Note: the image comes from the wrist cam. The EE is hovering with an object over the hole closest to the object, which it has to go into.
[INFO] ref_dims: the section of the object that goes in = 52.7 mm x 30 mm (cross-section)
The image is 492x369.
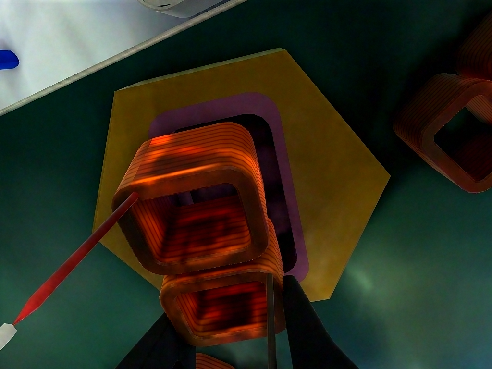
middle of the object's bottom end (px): (216, 214)
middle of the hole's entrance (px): (234, 207)
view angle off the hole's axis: 26 deg
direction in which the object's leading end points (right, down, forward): [-0.02, -0.53, 0.85]
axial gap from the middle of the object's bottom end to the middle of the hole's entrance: 7.4 mm
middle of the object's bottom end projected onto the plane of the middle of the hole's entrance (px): (218, 203)
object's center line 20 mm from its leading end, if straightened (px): (208, 254)
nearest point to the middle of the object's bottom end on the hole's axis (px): (233, 219)

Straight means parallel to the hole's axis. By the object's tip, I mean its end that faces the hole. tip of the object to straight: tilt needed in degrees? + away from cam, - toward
+9°

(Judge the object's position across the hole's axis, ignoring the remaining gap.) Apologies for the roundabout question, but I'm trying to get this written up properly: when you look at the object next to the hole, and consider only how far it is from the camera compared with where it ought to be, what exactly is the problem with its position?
It's too close to the camera

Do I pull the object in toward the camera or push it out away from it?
Push it out away from the camera, 0.8 mm.

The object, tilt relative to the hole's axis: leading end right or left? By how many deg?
4 deg left

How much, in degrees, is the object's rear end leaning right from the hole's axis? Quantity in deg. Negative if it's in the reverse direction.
4

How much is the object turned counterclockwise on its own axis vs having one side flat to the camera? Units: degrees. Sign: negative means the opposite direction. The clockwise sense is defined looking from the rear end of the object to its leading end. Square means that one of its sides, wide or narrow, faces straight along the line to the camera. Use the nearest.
20
